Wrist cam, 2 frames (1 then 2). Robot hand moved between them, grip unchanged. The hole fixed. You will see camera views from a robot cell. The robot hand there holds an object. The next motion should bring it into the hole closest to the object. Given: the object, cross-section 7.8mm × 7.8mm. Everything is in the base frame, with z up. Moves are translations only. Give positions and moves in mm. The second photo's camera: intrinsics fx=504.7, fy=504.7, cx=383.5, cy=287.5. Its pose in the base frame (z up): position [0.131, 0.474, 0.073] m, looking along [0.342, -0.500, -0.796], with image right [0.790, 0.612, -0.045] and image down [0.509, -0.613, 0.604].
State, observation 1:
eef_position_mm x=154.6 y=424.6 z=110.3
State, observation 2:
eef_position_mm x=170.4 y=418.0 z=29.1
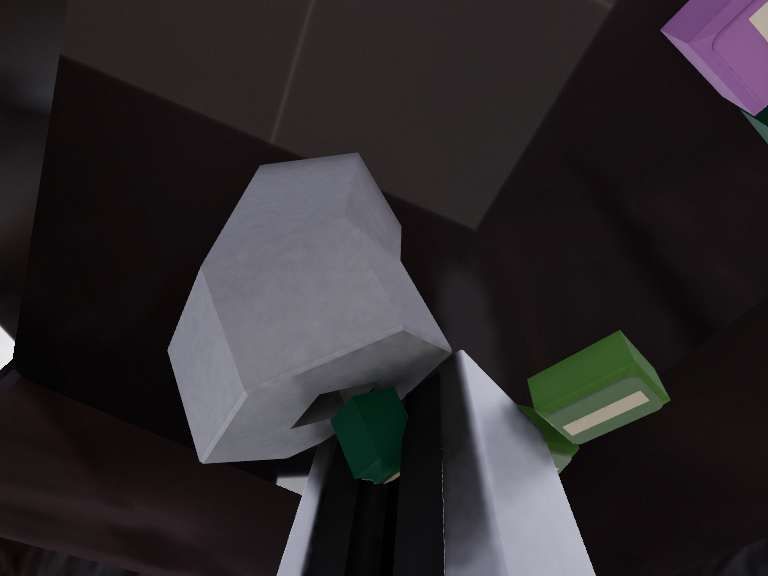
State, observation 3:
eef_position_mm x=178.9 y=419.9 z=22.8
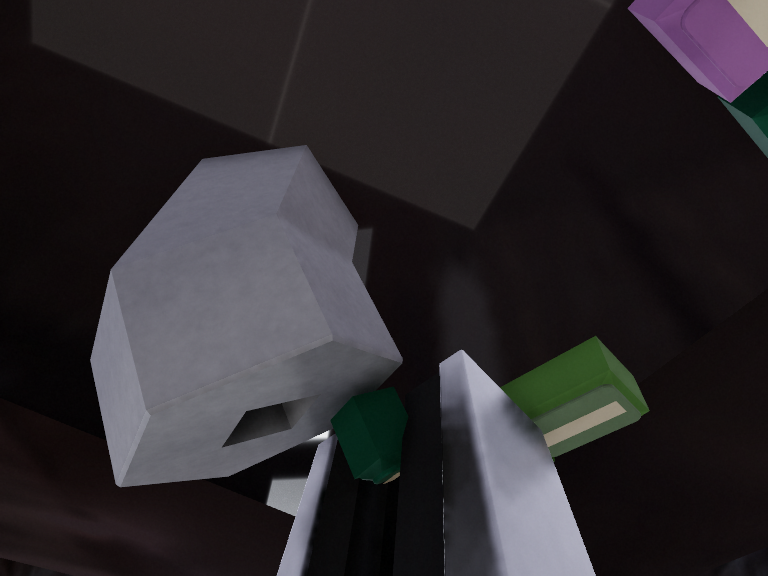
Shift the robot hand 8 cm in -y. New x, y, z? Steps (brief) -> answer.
Now at x=178.9 y=419.9 z=22.8
Move by x=0.0 y=-80.0 z=0.0
x: 178.9 + 0.0 = 178.9
y: 419.9 - 80.0 = 339.9
z: 22.8 + 0.0 = 22.8
=> x=178.9 y=339.9 z=22.8
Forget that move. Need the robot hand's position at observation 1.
x=154.6 y=424.6 z=110.3
